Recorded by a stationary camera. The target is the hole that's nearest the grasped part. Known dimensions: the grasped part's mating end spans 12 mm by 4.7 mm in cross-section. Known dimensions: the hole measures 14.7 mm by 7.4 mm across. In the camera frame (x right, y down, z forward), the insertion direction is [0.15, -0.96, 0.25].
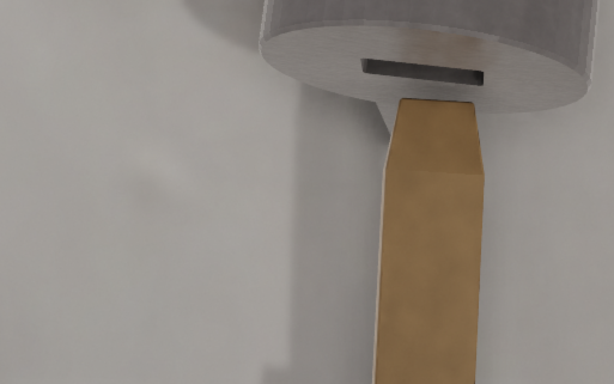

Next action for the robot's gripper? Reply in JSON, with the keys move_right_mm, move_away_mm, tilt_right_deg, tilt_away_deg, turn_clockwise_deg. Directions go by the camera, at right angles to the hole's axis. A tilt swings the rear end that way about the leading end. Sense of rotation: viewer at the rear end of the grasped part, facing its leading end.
{"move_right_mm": -2.1, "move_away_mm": -4.7, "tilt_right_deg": -4, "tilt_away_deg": -8, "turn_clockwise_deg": -6}
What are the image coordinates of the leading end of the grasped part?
(436, 100)
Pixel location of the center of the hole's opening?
(422, 72)
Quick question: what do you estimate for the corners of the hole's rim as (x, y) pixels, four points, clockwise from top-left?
(360, 57), (483, 71), (483, 86), (362, 72)
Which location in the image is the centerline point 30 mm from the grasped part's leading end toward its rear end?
(424, 346)
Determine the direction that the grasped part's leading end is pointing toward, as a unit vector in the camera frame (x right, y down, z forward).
[0.07, -0.99, 0.13]
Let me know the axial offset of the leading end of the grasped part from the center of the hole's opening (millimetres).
2.2 mm
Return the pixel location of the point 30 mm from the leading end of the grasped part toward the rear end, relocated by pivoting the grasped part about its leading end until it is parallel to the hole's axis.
(408, 342)
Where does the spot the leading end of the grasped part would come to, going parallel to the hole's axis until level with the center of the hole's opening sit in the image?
(438, 83)
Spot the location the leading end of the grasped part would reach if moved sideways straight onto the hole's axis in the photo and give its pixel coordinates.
(420, 89)
